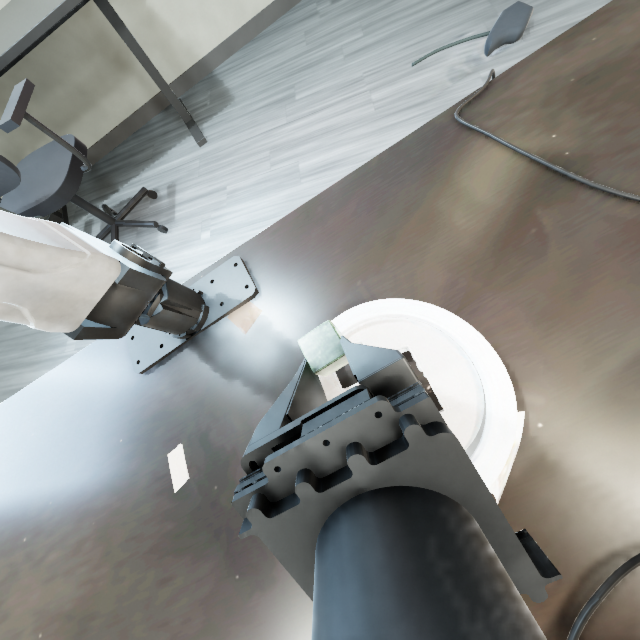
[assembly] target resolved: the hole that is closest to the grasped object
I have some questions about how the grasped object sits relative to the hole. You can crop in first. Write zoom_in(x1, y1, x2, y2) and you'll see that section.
zoom_in(290, 300, 420, 430)
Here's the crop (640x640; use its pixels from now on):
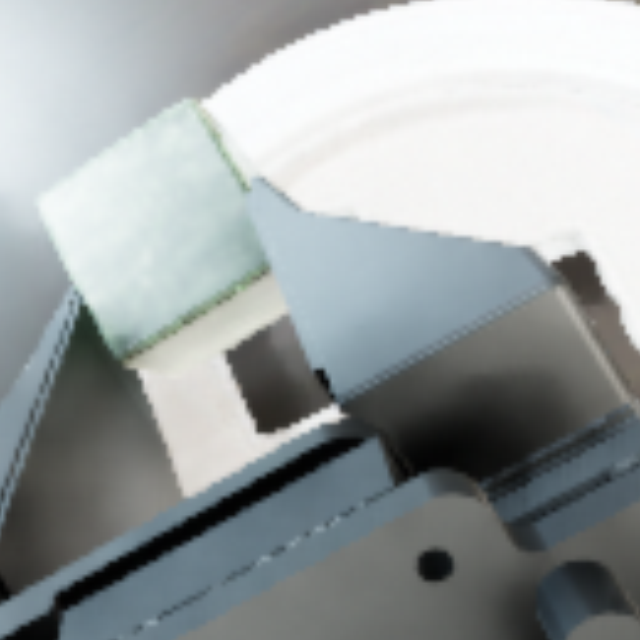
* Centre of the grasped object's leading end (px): (209, 259)
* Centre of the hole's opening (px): (305, 319)
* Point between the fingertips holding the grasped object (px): (191, 261)
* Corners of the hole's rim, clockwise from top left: (188, 280), (350, 201), (432, 361), (259, 441)
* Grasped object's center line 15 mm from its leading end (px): (183, 243)
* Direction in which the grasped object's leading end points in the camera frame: [0.32, 0.29, 0.90]
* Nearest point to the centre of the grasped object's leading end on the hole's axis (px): (272, 295)
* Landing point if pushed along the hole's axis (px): (253, 288)
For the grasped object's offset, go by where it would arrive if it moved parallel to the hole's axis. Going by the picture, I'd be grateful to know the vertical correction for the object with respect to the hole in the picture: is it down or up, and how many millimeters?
Down, 6.4 mm
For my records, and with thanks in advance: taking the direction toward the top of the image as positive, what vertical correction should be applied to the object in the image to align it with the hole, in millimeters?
-6.4 mm
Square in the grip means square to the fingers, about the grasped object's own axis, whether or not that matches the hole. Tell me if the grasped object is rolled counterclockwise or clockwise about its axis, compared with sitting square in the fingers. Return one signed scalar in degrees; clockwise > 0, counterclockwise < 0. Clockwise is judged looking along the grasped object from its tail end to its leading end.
-2
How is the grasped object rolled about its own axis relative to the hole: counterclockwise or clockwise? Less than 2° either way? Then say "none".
Counterclockwise
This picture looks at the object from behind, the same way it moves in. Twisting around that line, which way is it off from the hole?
Counterclockwise.
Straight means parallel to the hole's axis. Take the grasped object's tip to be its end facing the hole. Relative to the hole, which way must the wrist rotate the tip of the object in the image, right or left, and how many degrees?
Left, 4 degrees
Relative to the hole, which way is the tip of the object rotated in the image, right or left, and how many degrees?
Right, 4 degrees
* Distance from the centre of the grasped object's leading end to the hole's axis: 12.2 mm
